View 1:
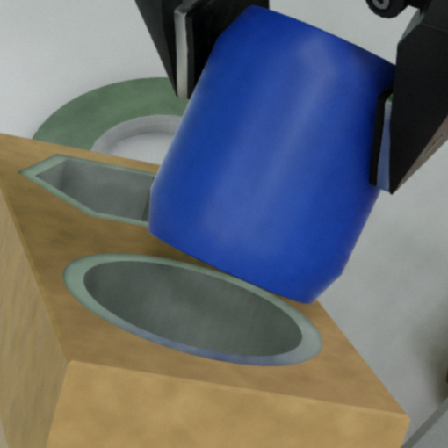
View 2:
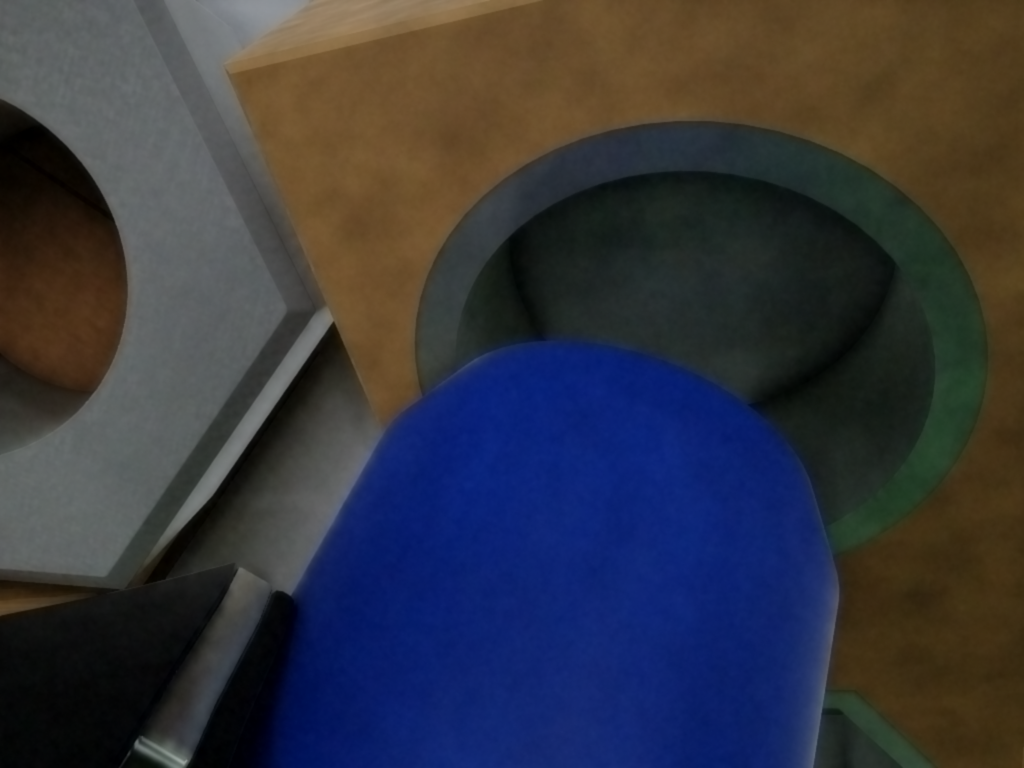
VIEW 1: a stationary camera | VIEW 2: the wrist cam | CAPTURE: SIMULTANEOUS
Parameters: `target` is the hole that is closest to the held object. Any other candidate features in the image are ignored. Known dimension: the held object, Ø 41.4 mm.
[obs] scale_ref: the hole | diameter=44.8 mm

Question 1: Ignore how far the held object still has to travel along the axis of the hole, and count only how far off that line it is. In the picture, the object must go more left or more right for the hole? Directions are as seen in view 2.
More right

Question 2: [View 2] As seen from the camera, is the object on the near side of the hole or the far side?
far

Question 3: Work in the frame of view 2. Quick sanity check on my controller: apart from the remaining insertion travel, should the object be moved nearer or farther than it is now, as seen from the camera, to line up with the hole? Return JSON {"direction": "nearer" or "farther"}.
{"direction": "nearer"}

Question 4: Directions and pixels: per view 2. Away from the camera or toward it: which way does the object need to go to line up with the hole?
toward

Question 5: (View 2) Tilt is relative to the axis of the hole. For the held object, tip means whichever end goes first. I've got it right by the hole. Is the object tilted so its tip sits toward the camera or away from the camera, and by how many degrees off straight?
Tip toward the camera, 13°

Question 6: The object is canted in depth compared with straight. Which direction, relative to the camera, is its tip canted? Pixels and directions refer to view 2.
Toward the camera

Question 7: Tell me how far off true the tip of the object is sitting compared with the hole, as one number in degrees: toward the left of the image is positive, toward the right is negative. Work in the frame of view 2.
-9°

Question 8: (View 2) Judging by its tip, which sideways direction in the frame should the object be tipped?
Left

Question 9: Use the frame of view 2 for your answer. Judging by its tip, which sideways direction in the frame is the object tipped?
Right
